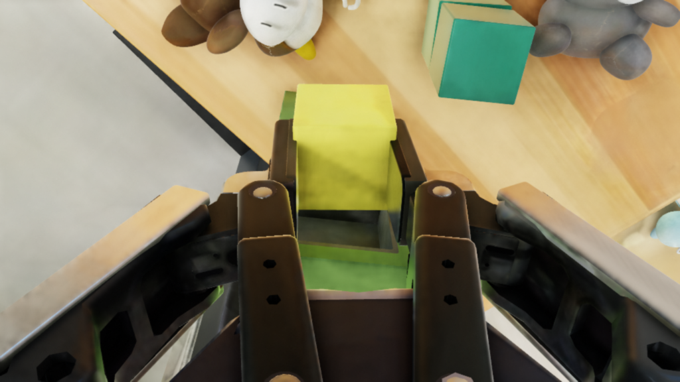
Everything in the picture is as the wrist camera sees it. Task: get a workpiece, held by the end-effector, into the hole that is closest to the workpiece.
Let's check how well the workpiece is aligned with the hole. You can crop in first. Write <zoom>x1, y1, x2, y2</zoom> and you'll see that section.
<zoom>200, 70, 420, 290</zoom>
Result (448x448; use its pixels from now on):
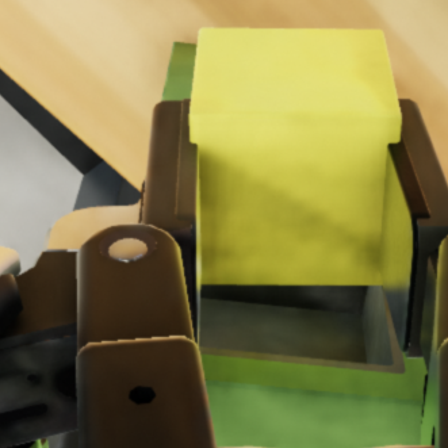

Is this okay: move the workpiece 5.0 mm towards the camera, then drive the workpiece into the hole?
No. Swing the workpiece's tail end 6 degrees right and 4 degrees away from the camera, pivoting on its leading end. Then make that move, and push it straight in.

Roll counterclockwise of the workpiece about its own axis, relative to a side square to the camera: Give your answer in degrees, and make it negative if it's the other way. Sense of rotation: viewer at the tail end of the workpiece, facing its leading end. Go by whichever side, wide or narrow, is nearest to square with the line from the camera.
2

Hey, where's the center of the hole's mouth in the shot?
[280, 290]

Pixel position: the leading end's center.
[289, 232]

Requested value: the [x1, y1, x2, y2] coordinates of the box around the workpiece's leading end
[195, 184, 387, 287]

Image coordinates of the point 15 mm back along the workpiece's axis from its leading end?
[291, 152]

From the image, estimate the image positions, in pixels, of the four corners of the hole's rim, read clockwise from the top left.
[182, 225], [375, 246], [393, 366], [166, 343]

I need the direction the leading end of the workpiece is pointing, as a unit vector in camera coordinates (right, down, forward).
[-0.02, 0.81, 0.58]

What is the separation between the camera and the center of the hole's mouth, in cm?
17.6 cm

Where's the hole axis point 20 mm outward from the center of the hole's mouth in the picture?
[297, 182]

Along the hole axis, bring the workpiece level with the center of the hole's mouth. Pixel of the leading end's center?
[282, 273]

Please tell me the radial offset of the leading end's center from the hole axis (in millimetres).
5.0

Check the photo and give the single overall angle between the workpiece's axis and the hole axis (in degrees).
7
